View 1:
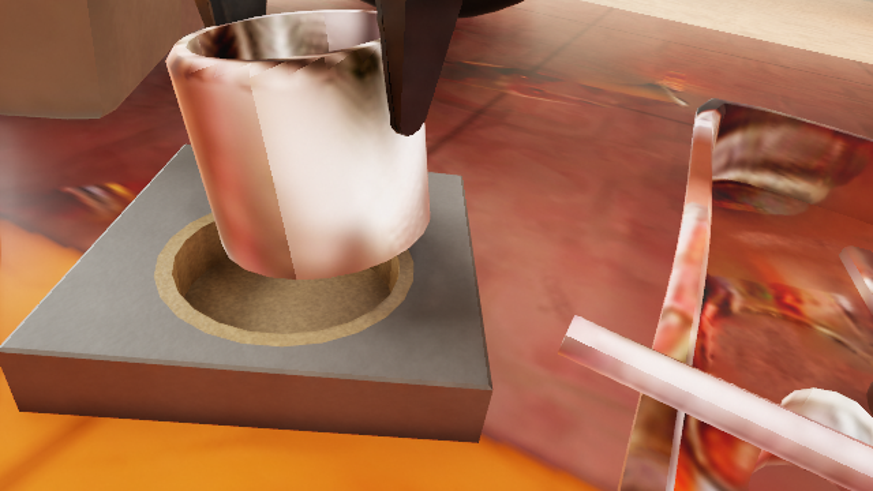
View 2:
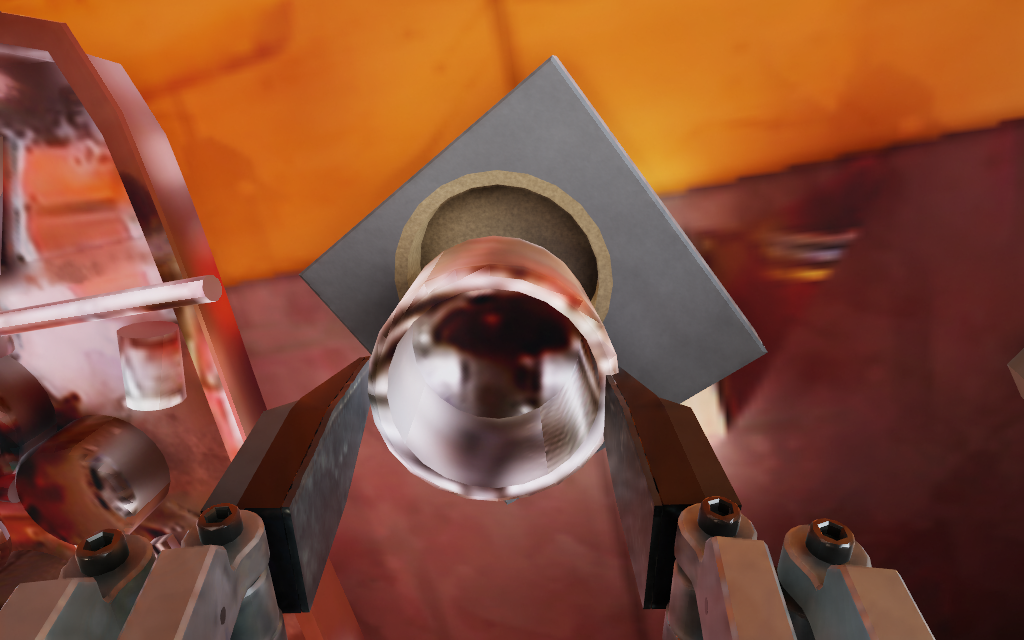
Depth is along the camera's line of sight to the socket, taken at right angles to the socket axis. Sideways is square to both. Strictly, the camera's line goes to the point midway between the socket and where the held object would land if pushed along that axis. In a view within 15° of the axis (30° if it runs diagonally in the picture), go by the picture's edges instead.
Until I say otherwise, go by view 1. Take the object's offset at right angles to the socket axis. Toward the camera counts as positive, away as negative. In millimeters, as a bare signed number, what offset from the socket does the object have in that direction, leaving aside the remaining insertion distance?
-8
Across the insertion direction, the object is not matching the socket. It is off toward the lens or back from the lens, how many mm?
Back from the lens, 8 mm.
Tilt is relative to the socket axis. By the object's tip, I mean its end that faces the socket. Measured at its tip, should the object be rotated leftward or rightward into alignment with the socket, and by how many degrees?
Leftward, 11°
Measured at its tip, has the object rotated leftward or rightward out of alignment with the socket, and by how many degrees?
Rightward, 11°
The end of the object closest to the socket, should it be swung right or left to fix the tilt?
It should be swung left.
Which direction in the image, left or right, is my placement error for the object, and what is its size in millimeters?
Right, 9 mm
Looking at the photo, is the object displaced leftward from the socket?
No
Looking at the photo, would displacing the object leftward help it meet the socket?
Yes
